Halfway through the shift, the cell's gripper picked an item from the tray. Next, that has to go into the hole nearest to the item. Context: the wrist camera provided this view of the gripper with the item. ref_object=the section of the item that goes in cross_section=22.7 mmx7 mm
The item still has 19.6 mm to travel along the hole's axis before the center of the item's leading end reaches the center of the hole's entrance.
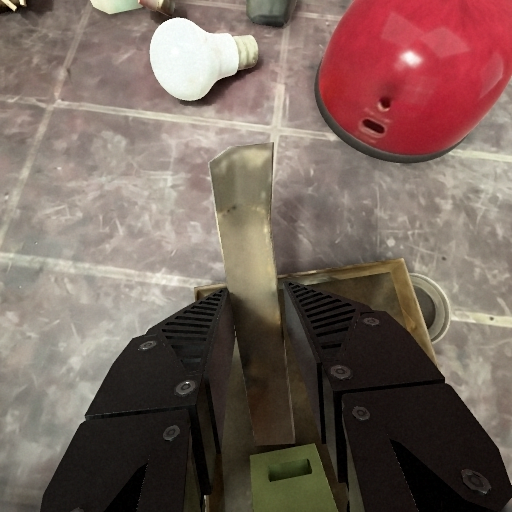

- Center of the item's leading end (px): (275, 440)
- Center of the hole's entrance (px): (289, 469)
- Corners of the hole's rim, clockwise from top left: (266, 466), (308, 458), (313, 473), (268, 482)
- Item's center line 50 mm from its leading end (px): (264, 358)
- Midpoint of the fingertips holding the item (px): (258, 310)
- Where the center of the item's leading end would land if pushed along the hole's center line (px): (279, 470)

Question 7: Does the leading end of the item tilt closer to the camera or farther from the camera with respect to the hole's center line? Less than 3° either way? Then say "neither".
neither

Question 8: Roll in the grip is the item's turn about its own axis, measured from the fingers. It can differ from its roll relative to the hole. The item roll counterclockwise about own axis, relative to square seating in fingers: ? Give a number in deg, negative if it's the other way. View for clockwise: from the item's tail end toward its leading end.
-7

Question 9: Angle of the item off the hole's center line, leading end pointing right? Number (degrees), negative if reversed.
0

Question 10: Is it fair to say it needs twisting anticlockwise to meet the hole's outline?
Yes

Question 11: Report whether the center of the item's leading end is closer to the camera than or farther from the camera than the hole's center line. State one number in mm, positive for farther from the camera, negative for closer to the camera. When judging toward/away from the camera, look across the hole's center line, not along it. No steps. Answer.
1
